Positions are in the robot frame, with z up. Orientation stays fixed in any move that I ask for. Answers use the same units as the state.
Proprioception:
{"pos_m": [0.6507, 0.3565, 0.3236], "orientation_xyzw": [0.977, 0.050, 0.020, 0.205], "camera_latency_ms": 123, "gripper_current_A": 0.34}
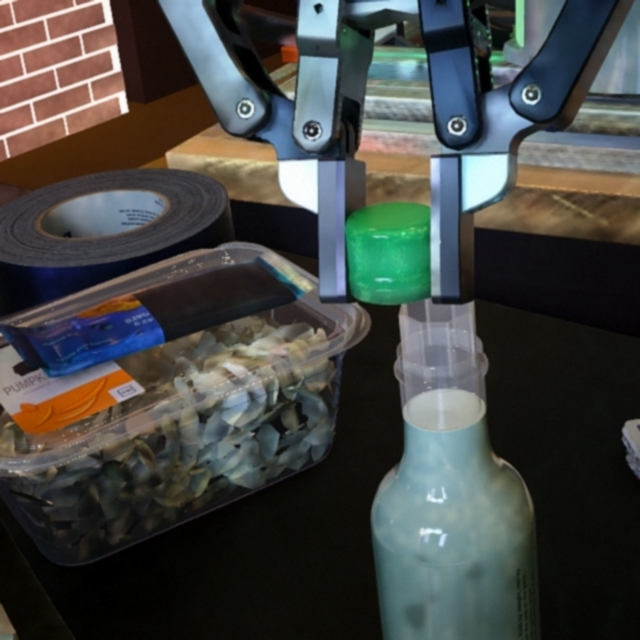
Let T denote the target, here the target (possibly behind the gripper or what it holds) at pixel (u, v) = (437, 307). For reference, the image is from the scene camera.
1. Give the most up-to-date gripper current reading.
0.34 A
